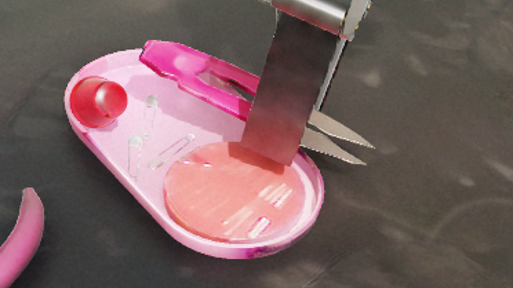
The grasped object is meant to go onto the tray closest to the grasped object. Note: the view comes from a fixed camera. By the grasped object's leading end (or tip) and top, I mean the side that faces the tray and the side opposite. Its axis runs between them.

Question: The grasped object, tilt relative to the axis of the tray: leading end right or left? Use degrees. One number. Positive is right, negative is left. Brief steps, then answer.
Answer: Leading end at (256, 104)
10 mm back along its center line: (263, 86)
If it were straight, that would be at (258, 83)
The difference has a component of 4.9 px right
At about 2.64 px/mm, that's 4.9 / 2.64 = 1.9 mm
Its top leans asin(1.9 / 10) = 11° that way, so its leading end points left
Answer: -11
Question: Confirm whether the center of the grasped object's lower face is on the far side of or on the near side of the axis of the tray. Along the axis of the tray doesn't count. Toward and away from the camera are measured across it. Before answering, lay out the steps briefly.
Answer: Leading end at (256, 104), tray at (191, 138)
Gap along the axis ≈ 11.8 mm
Pushed straight on, it lands at (254, 127)
Its miss has a component of 15.1 px to the far side
Scale that way ≈ 1.67 px/mm
Offset = 15.1 / 1.67 = 9.0 mm
Answer: far side
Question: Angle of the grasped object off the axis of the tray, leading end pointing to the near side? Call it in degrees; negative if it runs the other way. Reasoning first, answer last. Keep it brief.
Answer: Leading end at (256, 104)
10 mm back along its center line: (263, 86)
If it were straight, that would be at (258, 83)
The difference has a component of 1.8 px to the near side
At about 1.63 px/mm, that's 1.8 / 1.63 = 1.1 mm
Its top leans asin(1.1 / 10) = 6° that way, so its leading end points to the far side
Answer: -6
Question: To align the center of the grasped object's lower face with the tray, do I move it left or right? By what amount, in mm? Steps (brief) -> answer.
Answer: Leading end at (256, 104), tray at (191, 138)
Gap along the axis ≈ 11.8 mm
Pushed straight on, it lands at (254, 127)
Its miss has a component of 62.9 px right
Scale that way ≈ 2.56 px/mm
Offset = 62.9 / 2.56 = 24.6 mm
Answer: 24.6 mm left
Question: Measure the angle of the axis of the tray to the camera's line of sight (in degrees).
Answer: 49
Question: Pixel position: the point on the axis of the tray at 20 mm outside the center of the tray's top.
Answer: (192, 97)
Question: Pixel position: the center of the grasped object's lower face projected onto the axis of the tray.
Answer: (191, 114)
